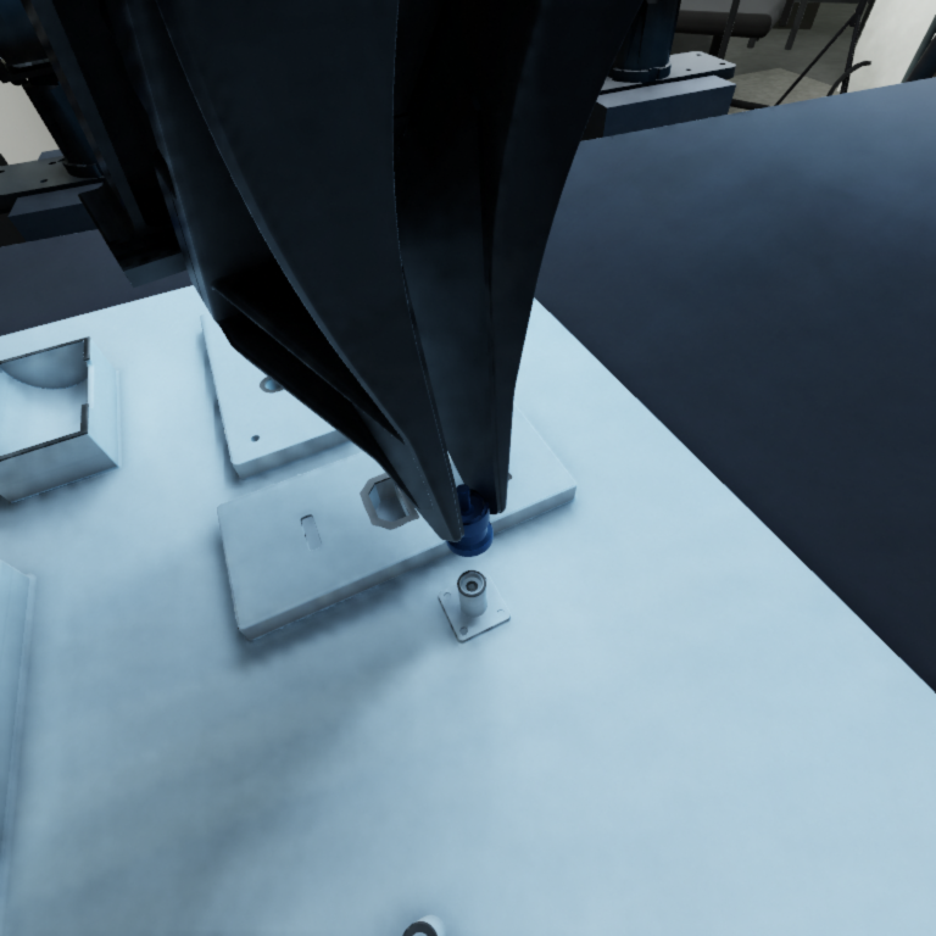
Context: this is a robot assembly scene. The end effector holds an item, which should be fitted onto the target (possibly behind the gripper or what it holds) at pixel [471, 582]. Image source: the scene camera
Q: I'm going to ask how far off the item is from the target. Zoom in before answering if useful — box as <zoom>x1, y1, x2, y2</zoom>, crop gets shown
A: <zoom>400, 460, 550, 610</zoom>
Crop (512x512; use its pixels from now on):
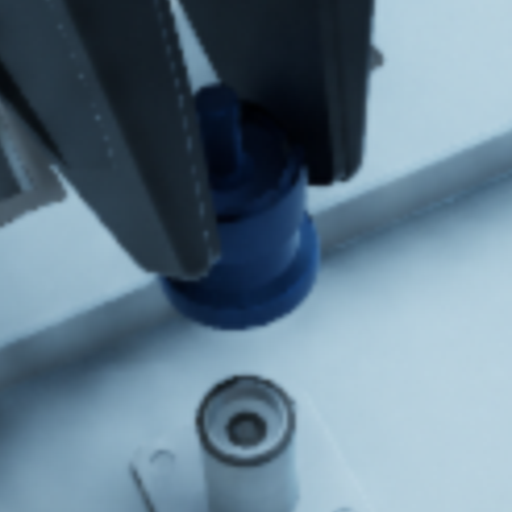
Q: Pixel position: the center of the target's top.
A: (245, 418)
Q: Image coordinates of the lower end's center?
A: (238, 265)
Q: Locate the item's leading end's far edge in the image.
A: (233, 202)
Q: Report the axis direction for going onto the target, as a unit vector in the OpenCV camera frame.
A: [0.05, 0.63, 0.78]
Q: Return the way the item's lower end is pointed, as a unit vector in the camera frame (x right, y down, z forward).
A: [0.09, 0.69, 0.72]
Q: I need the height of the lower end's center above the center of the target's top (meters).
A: 0.0076
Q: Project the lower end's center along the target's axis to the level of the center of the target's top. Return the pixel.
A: (242, 310)
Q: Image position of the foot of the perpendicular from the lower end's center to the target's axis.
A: (241, 376)
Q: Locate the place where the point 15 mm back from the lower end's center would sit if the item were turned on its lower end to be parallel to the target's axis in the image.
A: (230, 166)
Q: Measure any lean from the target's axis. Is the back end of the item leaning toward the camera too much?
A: No
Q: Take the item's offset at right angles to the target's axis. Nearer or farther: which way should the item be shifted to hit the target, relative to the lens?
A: Nearer
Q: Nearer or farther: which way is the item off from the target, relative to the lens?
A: Farther
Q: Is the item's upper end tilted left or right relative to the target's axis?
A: left
